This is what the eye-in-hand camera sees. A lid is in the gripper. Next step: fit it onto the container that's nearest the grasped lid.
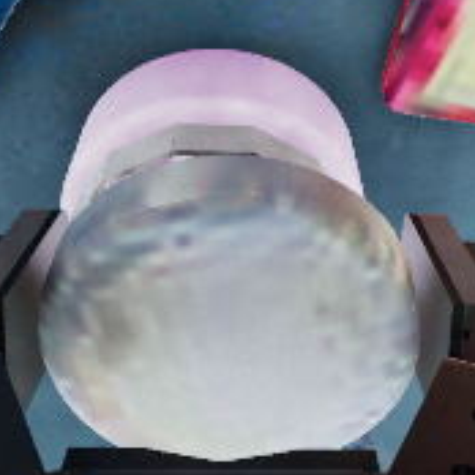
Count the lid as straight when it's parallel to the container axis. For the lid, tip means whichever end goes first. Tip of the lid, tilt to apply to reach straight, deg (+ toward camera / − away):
2.5°

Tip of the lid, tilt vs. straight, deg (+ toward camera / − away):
-2.5°

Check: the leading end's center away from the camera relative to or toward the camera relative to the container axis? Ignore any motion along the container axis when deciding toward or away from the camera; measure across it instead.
toward

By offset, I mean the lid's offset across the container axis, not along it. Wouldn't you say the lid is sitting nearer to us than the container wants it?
Yes

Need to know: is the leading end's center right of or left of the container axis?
right

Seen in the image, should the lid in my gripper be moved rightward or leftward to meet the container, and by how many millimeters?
Leftward, 4.2 mm

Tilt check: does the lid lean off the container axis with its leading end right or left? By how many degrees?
right, 0.4 degrees
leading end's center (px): x=232, y=304
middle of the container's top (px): x=210, y=262
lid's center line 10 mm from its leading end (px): x=230, y=350
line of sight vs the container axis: 44.0 degrees
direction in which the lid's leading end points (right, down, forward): [-0.02, -0.50, 0.87]
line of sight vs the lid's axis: 44.1 degrees
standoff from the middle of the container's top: 18.6 mm
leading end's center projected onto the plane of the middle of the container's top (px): x=234, y=228
